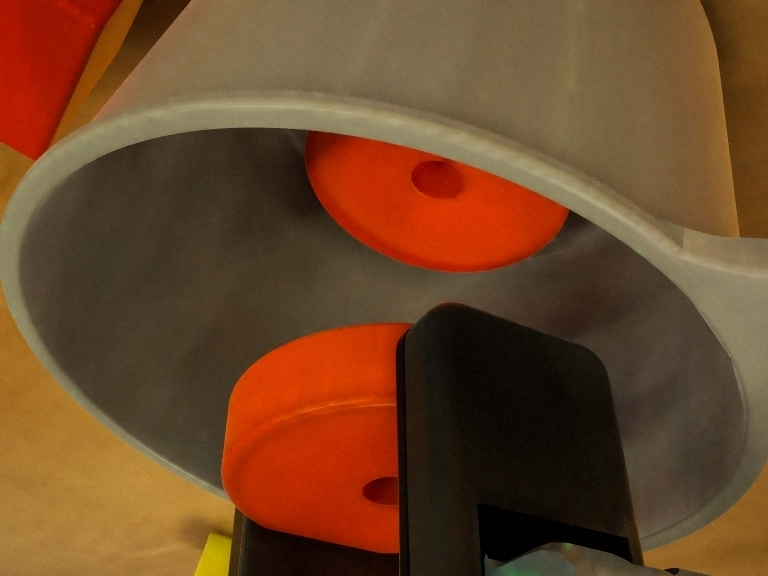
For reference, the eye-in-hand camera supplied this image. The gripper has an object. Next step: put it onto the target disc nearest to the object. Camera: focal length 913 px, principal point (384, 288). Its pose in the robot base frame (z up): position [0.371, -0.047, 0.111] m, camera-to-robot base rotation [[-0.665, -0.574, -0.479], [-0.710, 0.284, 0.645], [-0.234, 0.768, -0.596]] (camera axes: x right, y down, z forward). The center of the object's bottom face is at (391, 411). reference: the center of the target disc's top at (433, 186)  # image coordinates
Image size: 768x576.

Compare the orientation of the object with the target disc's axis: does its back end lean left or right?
right

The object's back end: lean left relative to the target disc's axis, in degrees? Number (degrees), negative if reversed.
-13.6

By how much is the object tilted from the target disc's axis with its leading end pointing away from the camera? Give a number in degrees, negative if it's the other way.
2.2

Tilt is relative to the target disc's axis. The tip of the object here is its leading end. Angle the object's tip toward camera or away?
toward

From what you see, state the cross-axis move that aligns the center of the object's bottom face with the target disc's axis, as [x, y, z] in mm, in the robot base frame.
[3.3, -0.2, 0.0]

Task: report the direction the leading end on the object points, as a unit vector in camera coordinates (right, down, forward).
[0.00, -0.79, 0.62]

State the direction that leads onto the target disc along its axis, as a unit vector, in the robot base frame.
[0.00, 0.00, -1.00]

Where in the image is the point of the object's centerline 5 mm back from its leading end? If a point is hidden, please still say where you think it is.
(391, 449)

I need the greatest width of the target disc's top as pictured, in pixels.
274 px

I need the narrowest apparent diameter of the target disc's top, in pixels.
191 px

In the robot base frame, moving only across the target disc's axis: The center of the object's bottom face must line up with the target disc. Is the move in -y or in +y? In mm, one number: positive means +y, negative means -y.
-0.2

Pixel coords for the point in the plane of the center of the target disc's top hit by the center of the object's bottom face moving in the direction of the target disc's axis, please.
(448, 201)

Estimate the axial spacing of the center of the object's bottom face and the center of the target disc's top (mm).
34.3 mm

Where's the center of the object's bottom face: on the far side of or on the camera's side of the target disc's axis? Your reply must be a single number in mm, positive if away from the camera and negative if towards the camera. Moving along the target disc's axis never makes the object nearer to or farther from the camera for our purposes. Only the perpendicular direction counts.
2.2

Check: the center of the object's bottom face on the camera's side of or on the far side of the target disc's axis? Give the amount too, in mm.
far side, 2.2 mm
